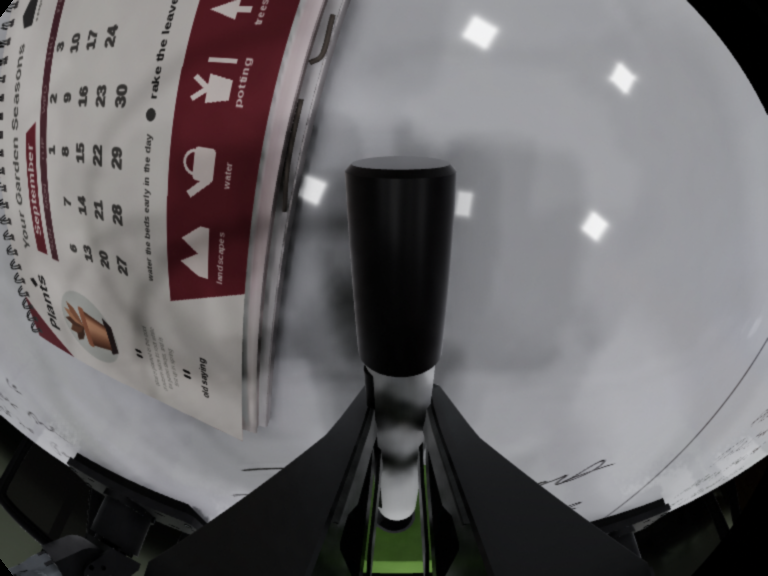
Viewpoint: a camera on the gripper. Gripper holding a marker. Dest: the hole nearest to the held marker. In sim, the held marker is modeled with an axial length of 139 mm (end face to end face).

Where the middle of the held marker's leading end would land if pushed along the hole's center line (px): (396, 514)
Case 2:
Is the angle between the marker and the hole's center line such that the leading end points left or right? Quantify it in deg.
Left, 0.3 degrees
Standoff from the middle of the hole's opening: 14.0 mm
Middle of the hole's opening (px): (393, 515)
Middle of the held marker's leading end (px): (396, 505)
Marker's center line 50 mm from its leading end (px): (398, 452)
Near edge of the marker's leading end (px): (396, 521)
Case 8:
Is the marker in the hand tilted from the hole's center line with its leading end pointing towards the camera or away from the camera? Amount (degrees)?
Away, 0.3 degrees
